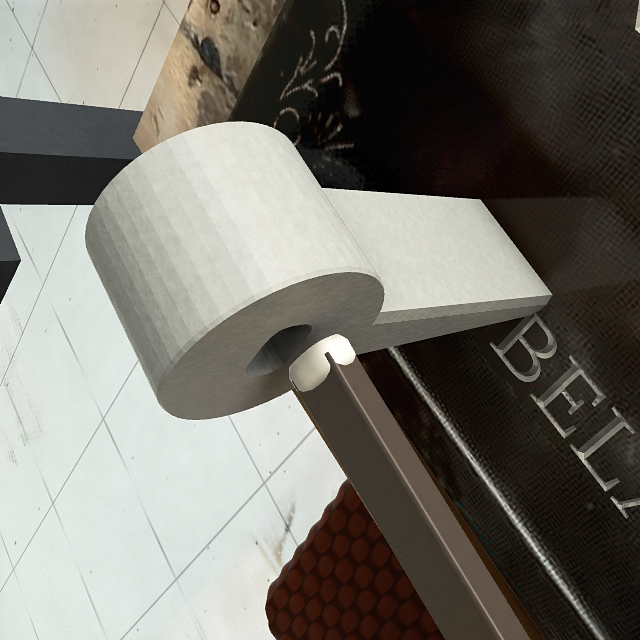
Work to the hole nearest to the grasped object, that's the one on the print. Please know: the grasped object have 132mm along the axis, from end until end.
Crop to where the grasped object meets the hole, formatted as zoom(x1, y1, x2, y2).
zoom(130, 180, 500, 550)
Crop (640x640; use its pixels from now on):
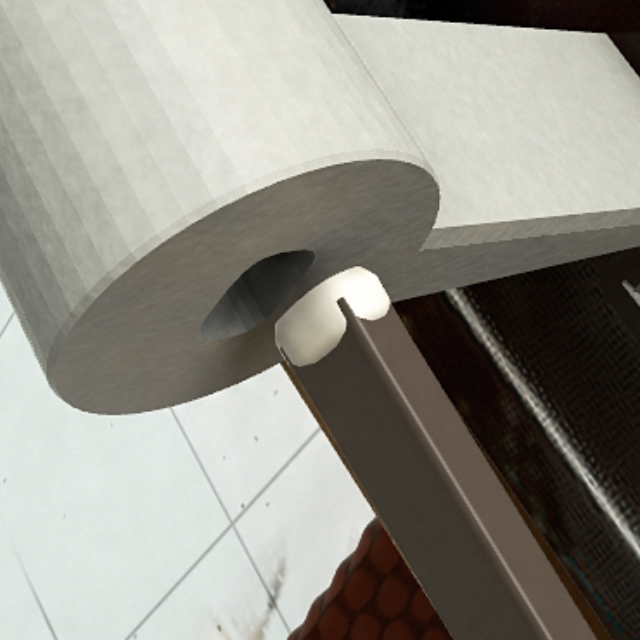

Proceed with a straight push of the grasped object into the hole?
Not yet. Tilt the grasped object's tail end 11° toward the viewer, pivoting on its leading end. Shift the grasped object 4 mm to the left and 2 mm away from the viewer. Then guide it straight in.
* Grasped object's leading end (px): (314,292)
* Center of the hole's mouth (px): (255,296)
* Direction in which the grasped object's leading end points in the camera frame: [-0.51, -0.84, 0.20]
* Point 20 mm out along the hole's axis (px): (387,532)
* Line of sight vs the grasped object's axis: 80°
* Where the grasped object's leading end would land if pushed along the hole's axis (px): (295,260)
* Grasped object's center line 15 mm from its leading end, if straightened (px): (418,471)
